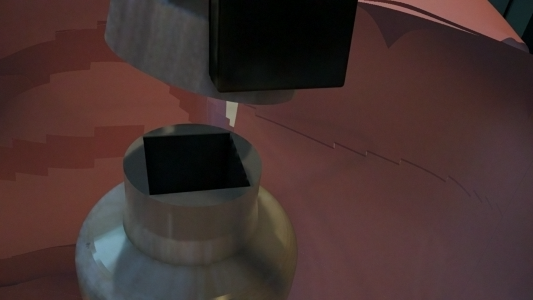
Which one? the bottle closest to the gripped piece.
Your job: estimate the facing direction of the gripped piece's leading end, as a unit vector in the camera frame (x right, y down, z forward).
[-0.32, 0.84, 0.43]

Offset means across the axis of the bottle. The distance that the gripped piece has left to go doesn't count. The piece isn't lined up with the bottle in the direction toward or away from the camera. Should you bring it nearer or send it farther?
Nearer

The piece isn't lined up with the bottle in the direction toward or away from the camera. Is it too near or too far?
Too far

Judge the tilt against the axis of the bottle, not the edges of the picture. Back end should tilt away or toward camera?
toward

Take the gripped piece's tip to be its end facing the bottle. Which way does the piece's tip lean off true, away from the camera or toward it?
Toward

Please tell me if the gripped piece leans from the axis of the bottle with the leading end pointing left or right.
Left

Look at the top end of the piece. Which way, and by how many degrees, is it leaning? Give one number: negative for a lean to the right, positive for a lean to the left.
-13°

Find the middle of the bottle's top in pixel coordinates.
[194, 159]

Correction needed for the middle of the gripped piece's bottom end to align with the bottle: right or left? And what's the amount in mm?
1.6 mm left

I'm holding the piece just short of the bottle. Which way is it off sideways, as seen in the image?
Right.

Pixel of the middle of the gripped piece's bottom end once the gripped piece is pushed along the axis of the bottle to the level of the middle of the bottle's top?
[201, 152]

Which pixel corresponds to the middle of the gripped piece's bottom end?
[206, 59]

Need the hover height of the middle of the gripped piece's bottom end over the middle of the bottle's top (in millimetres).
23.1
